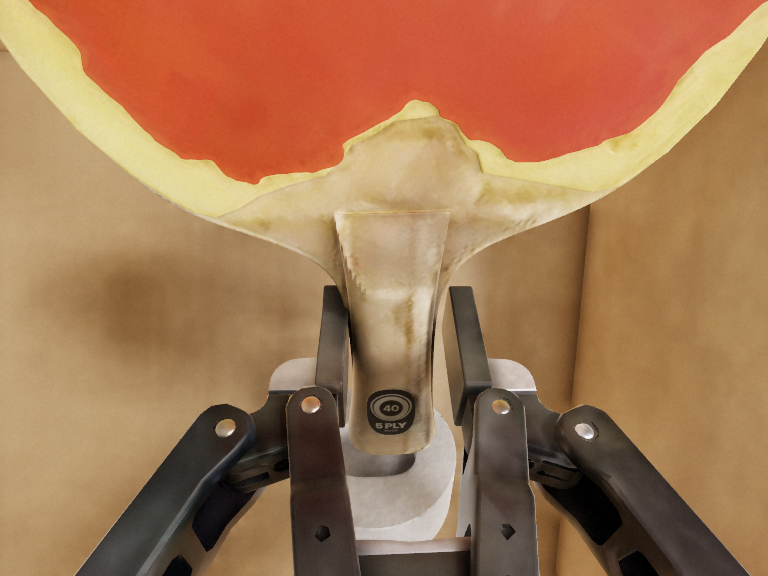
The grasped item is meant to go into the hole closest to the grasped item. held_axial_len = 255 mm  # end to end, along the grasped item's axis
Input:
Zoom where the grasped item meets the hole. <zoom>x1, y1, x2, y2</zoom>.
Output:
<zoom>250, 140, 650, 540</zoom>
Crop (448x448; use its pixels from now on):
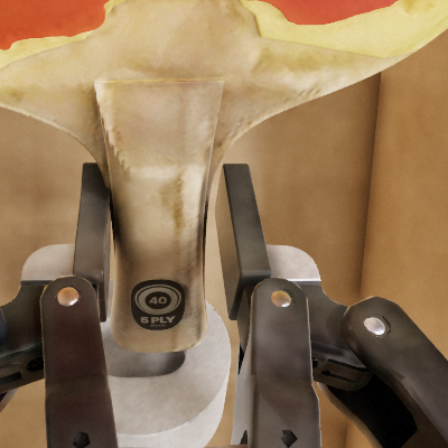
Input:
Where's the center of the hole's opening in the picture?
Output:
[139, 345]
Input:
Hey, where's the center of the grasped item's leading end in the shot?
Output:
[158, 321]
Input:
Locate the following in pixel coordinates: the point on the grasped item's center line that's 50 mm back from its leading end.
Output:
[163, 225]
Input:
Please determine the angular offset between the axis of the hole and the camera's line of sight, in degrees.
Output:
34 degrees
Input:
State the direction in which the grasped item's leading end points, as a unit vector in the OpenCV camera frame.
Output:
[-0.01, 0.73, 0.68]
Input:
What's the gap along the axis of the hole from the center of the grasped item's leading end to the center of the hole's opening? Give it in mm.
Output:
14.5 mm
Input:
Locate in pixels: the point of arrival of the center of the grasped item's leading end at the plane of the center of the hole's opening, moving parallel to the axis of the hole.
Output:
[158, 346]
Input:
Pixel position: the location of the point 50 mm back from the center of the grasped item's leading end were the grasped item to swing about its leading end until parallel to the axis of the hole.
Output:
[160, 215]
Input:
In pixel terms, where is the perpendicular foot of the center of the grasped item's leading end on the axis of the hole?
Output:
[138, 320]
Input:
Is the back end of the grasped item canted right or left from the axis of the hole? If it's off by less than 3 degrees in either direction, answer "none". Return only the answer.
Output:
none
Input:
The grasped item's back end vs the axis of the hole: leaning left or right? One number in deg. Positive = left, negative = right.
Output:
-1
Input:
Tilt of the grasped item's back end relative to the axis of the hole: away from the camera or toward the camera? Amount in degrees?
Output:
Toward, 5 degrees
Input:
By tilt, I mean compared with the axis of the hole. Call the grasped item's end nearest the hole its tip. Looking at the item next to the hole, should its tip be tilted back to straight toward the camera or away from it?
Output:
Its tip should be tilted back toward the camera.
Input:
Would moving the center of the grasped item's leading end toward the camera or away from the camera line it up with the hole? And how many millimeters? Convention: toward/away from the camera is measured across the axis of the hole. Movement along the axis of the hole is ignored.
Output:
Away, 0.6 mm
